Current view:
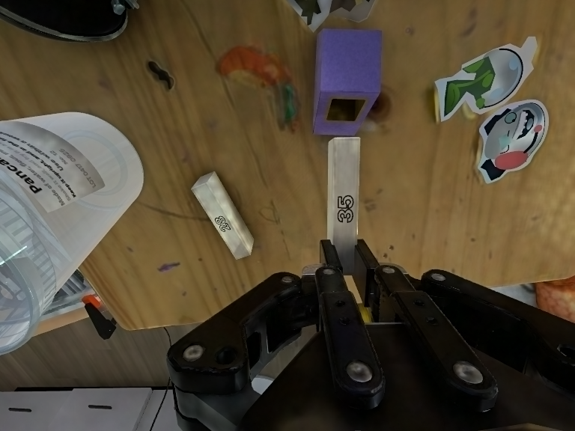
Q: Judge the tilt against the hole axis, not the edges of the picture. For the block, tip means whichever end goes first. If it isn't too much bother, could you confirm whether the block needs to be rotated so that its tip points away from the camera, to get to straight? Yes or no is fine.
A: Yes

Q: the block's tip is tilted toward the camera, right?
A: yes

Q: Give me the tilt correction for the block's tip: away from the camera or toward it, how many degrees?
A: Away from the camera, 14°

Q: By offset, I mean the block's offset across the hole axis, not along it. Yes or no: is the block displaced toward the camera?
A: Yes
